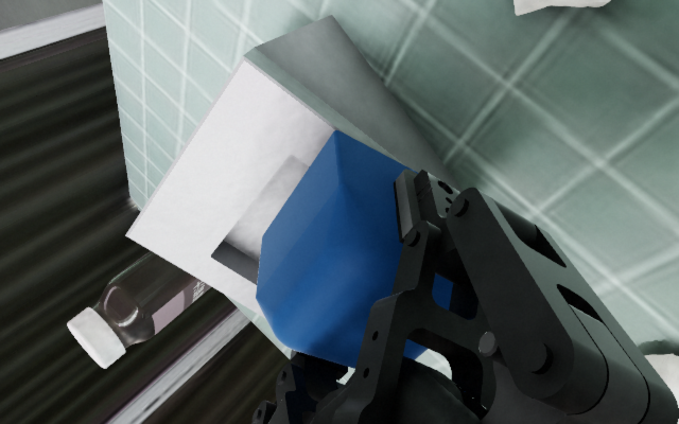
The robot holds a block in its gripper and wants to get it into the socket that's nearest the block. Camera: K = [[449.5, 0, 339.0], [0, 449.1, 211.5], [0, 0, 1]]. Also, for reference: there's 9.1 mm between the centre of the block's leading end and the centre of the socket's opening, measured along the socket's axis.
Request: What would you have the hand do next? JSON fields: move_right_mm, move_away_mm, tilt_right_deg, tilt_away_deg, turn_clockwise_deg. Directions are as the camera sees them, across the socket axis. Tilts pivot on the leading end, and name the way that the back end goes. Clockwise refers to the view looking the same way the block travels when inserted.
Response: {"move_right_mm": -22.3, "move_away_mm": 24.0, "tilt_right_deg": -6, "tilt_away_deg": -10, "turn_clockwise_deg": 6}

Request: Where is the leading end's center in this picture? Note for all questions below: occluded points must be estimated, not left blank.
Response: [358, 217]

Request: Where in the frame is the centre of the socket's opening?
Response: [307, 248]

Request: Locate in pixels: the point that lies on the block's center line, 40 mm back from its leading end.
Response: [369, 285]

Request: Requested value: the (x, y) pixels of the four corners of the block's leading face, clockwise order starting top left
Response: [335, 128], [461, 195], [376, 283], [260, 238]

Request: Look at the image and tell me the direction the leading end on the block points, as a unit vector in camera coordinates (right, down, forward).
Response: [-0.06, -0.63, 0.78]

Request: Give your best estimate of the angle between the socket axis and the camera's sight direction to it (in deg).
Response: 33 degrees

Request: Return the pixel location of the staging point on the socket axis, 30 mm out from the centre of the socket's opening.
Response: [301, 286]

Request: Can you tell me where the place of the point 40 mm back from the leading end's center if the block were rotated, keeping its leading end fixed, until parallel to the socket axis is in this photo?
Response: [360, 270]
